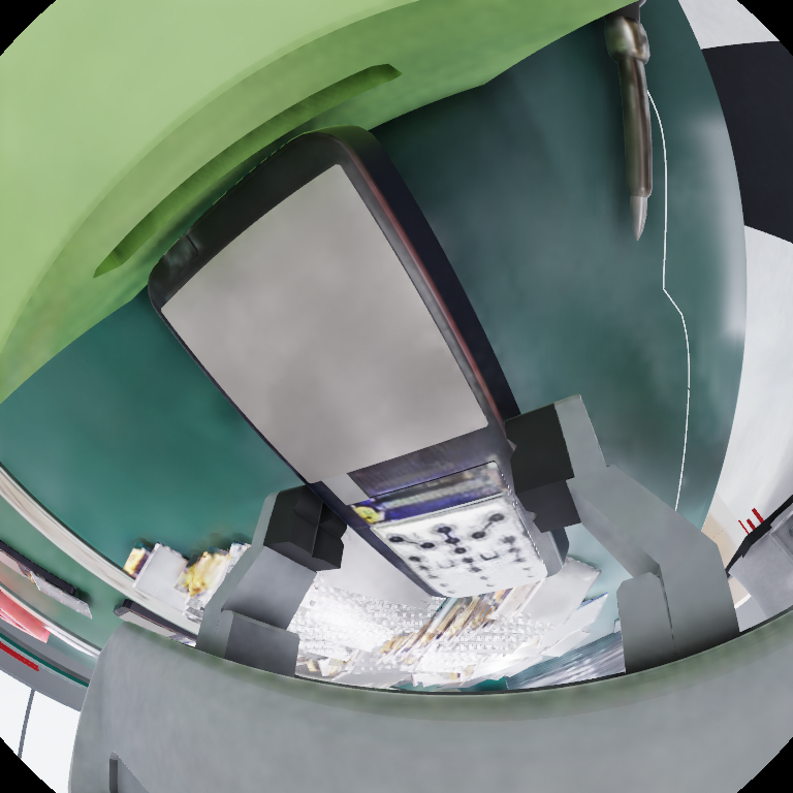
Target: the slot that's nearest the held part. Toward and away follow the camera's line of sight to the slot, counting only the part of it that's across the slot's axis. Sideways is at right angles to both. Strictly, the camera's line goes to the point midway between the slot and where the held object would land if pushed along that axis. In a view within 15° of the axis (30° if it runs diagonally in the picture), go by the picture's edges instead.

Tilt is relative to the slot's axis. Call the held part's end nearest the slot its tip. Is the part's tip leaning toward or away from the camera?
It's leaning away from the camera.
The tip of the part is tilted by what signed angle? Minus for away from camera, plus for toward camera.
-4°
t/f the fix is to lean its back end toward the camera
false
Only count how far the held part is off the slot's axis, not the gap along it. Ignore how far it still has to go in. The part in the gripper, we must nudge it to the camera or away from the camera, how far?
To the camera, 13.2 mm.
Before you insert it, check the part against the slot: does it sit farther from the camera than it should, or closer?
Farther
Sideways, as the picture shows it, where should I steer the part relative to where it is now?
Further right
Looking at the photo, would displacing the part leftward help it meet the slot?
No
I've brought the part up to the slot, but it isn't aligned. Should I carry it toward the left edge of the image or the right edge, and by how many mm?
The right edge, 3.7 mm
